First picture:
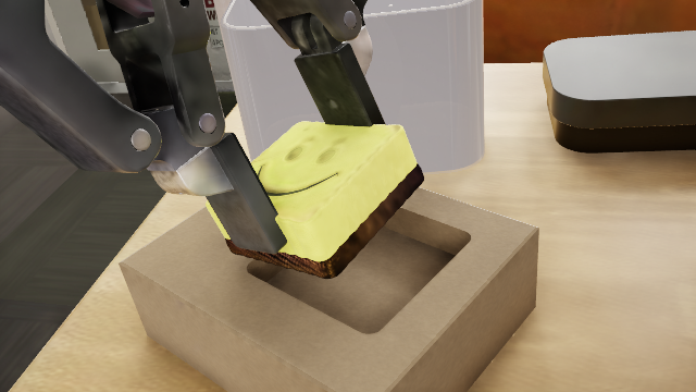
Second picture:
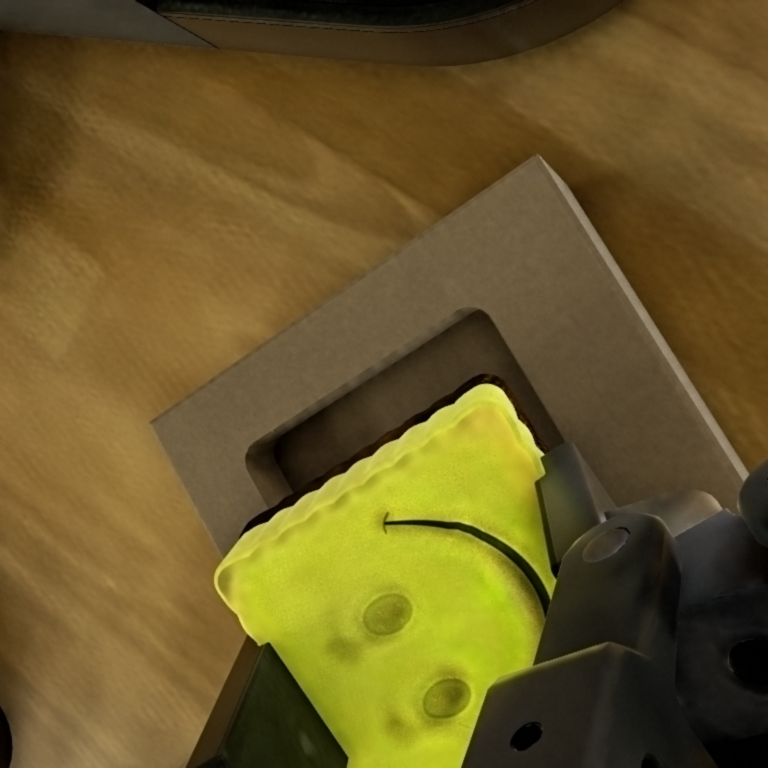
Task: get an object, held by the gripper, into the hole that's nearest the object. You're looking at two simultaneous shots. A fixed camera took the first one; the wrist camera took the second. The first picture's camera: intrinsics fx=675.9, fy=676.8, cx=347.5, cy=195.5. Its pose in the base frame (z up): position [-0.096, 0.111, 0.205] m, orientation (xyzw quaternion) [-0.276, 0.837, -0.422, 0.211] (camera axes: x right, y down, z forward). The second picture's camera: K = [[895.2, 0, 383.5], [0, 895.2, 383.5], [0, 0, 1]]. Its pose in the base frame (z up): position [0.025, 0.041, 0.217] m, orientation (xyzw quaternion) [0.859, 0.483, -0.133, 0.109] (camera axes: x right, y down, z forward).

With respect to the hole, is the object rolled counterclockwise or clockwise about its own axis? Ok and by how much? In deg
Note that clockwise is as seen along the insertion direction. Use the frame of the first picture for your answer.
Counterclockwise, 1°
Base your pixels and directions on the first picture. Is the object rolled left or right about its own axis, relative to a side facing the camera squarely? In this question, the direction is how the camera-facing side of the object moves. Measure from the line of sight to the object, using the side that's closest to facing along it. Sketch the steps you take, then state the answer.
Across its leading end, its midline runs from [275, 266] to [371, 170]
Square to the camera, that would run from [256, 250] to [395, 181]
So it's rolled about 34° right
=> Right
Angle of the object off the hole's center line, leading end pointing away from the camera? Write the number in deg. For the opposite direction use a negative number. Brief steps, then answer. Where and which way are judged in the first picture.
Leading end at [326, 215]
20 mm back along its center line: [302, 167]
If it were straight, that would be at [317, 164]
The difference has a component of 1.8 px away from the camera
At about 1.61 px/mm, that's 1.8 / 1.61 = 1.1 mm
Its rear end leans asin(1.1 / 20) = 3° that way, so its leading end points toward the camera
=> -3
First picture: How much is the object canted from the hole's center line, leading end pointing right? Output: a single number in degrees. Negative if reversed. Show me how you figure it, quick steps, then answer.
Leading end at [326, 215]
20 mm back along its center line: [302, 167]
If it were straight, that would be at [317, 164]
The difference has a component of 15.5 px left
At about 3.15 px/mm, that's 15.5 / 3.15 = 4.9 mm
Its rear end leans asin(4.9 / 20) = 14° that way, so its leading end points right
=> 14
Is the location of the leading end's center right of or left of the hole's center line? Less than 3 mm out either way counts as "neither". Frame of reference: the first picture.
Left
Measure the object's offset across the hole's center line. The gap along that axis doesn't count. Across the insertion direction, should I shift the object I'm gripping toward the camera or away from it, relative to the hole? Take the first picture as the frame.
I should shift it toward the camera.
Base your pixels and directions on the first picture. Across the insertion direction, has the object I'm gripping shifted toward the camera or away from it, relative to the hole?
It has shifted away from the camera.
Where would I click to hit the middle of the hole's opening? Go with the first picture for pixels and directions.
[358, 252]
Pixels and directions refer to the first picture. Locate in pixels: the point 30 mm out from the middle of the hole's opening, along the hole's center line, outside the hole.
[347, 177]
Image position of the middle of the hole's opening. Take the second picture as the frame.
[428, 513]
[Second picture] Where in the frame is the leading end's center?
[448, 576]
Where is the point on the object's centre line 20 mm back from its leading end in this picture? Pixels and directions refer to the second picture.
[443, 629]
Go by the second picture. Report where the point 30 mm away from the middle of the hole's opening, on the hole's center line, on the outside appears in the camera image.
[371, 552]
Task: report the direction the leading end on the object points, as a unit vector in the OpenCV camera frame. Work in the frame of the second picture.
[0.11, -0.17, 0.98]
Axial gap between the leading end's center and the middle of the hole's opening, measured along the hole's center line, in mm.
12.7 mm
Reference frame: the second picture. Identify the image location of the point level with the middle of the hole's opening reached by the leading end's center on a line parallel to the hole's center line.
[467, 557]
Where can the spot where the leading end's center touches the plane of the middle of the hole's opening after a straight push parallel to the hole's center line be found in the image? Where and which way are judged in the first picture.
[331, 245]
